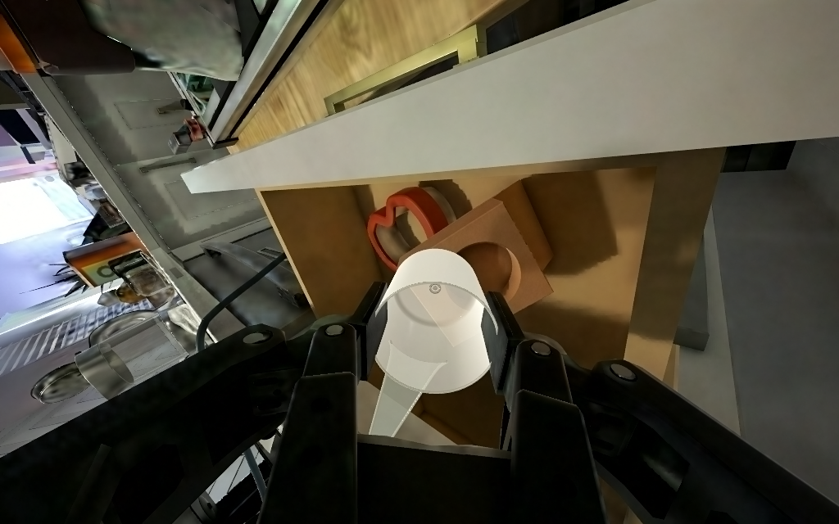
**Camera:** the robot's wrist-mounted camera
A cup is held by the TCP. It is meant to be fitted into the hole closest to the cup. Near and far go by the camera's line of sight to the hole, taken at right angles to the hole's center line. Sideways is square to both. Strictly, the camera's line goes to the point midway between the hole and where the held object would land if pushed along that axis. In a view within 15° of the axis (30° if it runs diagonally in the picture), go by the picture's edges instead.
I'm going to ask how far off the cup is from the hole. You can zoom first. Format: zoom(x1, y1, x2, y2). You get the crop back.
zoom(280, 100, 580, 400)
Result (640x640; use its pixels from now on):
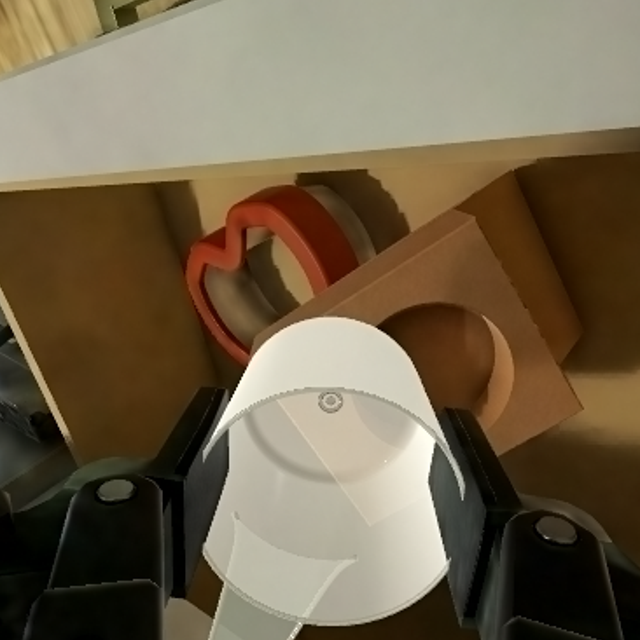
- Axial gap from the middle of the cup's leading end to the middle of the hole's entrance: 23.9 mm
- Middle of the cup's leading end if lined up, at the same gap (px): (451, 416)

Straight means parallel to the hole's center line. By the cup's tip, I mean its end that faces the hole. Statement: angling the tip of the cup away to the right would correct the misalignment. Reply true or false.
false
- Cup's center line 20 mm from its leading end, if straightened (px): (334, 437)
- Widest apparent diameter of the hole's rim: 165 px
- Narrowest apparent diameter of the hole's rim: 148 px
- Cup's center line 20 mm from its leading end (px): (329, 437)

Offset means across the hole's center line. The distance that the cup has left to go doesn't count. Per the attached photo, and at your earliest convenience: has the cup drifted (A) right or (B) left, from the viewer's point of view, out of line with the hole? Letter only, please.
B

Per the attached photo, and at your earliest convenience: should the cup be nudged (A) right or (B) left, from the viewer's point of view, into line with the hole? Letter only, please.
A
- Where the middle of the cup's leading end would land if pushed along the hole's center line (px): (326, 367)
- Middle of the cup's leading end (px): (330, 400)
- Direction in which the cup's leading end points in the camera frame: [0.07, -0.31, 0.95]

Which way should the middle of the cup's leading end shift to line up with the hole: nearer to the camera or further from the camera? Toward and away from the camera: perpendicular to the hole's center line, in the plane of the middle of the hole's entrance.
Further

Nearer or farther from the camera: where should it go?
farther
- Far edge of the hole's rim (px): (453, 449)
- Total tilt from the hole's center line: 3 degrees
